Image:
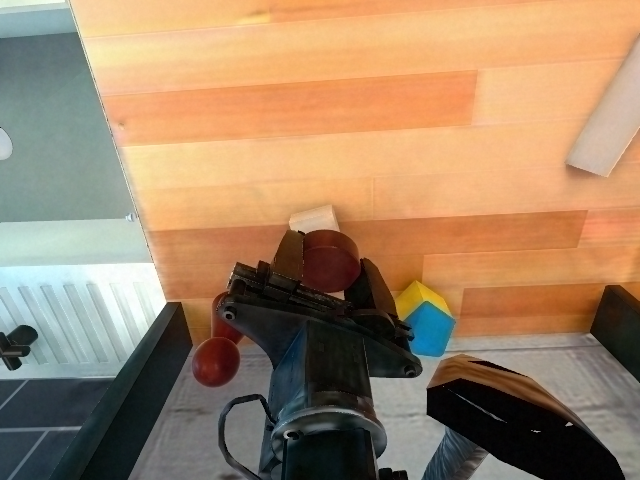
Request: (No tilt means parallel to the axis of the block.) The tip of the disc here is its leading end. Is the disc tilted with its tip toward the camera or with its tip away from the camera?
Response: It's tilted 16° with its tip toward the camera.
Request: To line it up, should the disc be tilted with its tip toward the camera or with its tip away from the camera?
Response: Tilt it 16° with its tip away from the camera.
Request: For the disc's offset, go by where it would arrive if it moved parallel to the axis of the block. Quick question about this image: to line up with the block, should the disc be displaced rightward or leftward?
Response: It should be displaced leftward.
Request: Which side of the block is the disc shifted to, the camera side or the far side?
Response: The far side, 2 mm.
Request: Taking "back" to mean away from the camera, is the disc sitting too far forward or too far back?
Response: too far back
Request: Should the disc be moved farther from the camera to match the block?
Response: No
